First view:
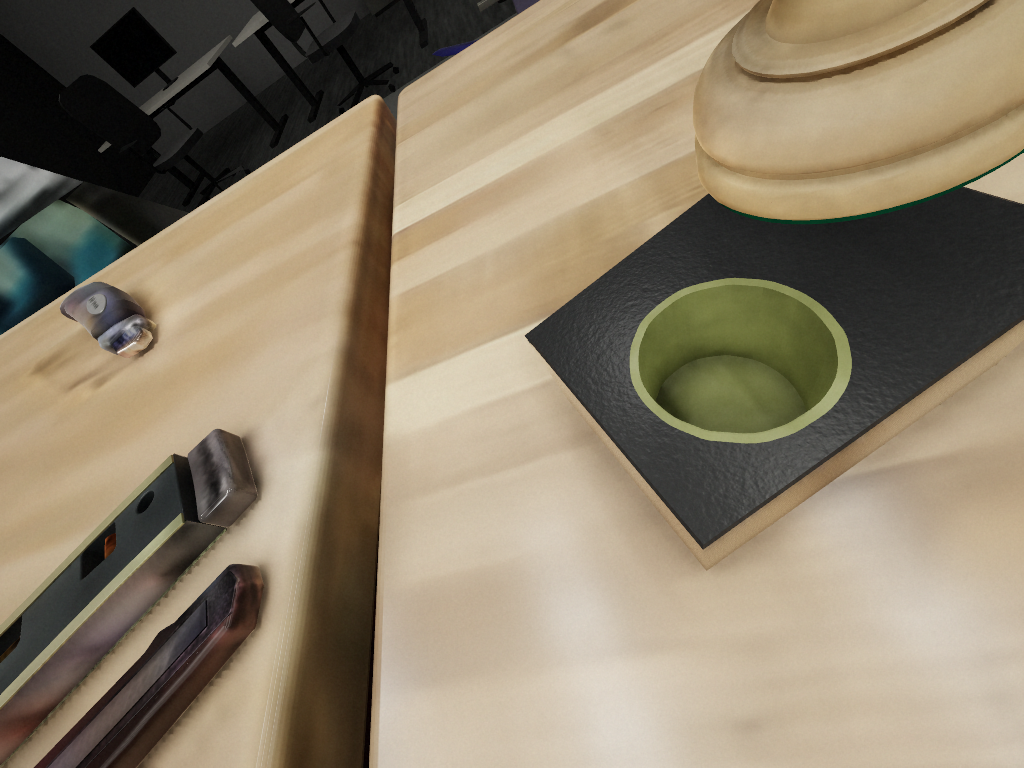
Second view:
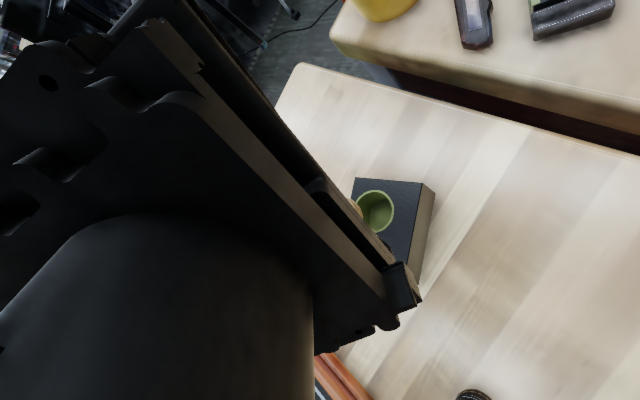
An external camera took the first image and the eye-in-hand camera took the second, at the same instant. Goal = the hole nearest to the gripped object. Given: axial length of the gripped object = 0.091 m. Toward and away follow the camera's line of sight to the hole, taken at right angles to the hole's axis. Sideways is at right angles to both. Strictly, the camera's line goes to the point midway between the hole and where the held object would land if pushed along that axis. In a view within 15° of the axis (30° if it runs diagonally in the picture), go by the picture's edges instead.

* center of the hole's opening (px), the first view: (727, 352)
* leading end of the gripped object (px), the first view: (850, 120)
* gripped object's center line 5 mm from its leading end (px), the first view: (855, 73)
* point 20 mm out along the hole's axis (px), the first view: (731, 280)
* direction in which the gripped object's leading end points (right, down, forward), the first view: [0.52, 0.46, 0.72]
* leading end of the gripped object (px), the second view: (343, 219)
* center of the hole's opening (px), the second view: (372, 211)
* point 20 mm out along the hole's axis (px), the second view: (361, 207)
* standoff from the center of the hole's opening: 36.6 mm
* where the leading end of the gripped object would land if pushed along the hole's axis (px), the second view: (366, 225)
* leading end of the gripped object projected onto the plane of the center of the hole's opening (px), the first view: (795, 320)

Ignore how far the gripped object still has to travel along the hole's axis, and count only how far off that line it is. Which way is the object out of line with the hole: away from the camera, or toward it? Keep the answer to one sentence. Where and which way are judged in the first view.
It is out of line away from the camera.

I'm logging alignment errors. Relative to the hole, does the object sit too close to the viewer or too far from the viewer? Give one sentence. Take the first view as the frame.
It sits too far from the viewer.

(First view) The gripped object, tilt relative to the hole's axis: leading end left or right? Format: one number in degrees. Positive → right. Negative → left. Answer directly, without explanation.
8

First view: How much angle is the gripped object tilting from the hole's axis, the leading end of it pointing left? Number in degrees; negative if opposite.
-8

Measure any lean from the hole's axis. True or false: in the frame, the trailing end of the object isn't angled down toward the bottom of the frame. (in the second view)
True

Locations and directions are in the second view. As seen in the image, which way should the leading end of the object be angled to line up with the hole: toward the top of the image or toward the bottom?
top
